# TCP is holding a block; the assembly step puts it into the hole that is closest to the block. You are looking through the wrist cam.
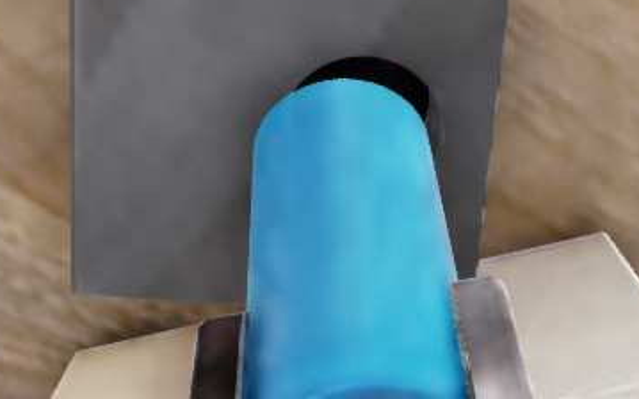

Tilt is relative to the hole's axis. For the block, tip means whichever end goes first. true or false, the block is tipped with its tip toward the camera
true

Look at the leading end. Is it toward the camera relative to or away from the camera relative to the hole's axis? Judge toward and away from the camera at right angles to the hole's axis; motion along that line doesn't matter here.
toward

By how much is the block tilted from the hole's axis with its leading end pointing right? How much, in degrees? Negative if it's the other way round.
-1

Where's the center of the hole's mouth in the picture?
[361, 137]

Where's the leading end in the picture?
[341, 150]

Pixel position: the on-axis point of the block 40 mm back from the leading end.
[356, 335]

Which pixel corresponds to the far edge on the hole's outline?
[366, 214]

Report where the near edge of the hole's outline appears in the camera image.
[356, 56]

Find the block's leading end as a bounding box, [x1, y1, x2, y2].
[253, 77, 427, 215]

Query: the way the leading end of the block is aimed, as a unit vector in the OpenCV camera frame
[-0.03, -0.58, 0.81]

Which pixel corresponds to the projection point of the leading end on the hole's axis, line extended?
[364, 159]

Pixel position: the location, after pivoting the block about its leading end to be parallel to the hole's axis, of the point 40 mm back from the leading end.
[343, 245]

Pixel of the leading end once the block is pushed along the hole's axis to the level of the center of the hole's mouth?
[340, 128]
